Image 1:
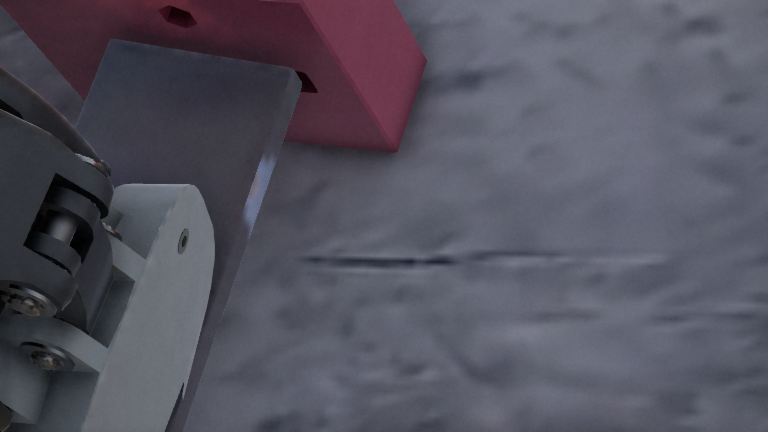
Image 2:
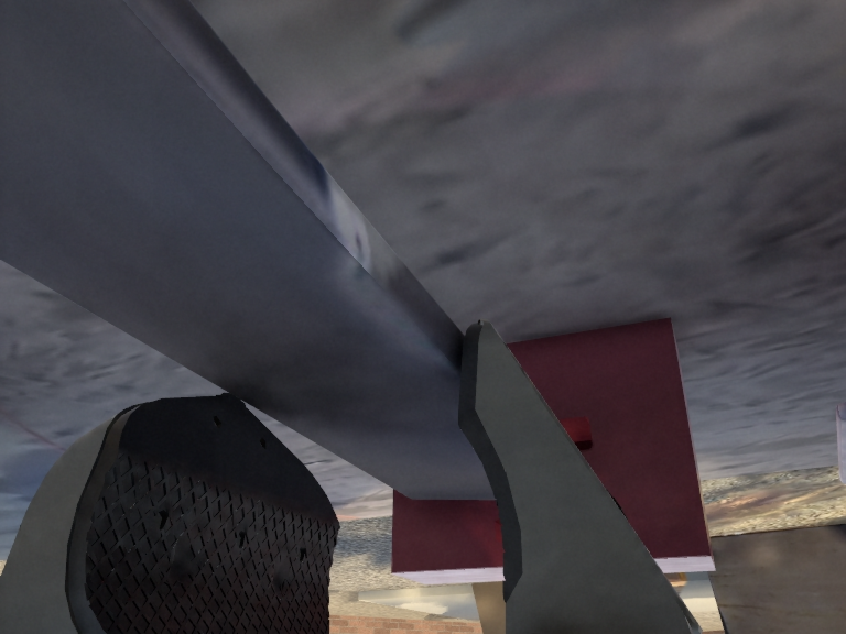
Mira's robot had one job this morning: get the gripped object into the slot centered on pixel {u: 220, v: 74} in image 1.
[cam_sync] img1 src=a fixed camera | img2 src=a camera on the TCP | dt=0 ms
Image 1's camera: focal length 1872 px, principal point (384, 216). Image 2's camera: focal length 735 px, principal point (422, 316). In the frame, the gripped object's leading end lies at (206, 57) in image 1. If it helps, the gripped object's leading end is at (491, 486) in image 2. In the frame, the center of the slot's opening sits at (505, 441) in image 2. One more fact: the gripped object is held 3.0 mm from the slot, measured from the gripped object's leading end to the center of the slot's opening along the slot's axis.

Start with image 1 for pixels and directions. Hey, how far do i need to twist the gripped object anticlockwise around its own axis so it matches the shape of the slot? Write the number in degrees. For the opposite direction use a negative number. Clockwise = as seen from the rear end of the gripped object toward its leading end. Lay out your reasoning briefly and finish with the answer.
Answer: Across its leading end, its midline runs from (116, 44) to (300, 71)
Matched to the slot, that would run from (119, 49) to (297, 66)
So it's rolled about 5° clockwise
=> 5
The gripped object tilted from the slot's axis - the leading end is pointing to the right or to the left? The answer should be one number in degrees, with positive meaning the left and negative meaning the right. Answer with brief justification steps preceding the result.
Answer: Leading end at (206, 57)
20 mm back along its center line: (173, 143)
If it were straight, that would be at (174, 143)
The difference has a component of 0.3 px to the left
At about 5.12 px/mm, that's 0.3 / 5.12 = 0.1 mm
Its rear end leans asin(0.1 / 20) = 0° that way
=> 0
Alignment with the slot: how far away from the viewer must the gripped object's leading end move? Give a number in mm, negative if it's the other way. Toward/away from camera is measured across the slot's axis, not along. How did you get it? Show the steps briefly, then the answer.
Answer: Image 1: leading end at (206, 57), slot at (220, 74)
Image 2: leading end at (491, 486), slot at (505, 441)
Let g be the gap along the axis, d the offset away from image 1's camera, and s the offset to the right in image 1
s ≈ -3.8 mm
In image 1 it looks -2.2 mm out along the axis: 0.91 g + 0.42 d = -2.2
In image 2 it looks -10.1 mm across the axis (right is positive): 0.96 d - 0.28 s = -10.1
Solving: g = 2.9 mm, d = -11.6 mm
=> 11.6
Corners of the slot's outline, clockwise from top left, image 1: (123, 55), (305, 72), (319, 93), (140, 76)
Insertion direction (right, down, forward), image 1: [0.28, -0.88, 0.39]
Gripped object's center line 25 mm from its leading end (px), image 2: (457, 459)
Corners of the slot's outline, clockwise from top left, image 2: (426, 435), (589, 415), (592, 449), (426, 466)
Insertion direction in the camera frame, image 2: [0.37, 0.42, 0.83]
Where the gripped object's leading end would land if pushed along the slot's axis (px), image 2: (495, 489)
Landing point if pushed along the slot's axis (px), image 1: (211, 44)
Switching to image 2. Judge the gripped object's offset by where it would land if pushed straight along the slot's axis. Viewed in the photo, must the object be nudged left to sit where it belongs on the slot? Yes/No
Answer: No
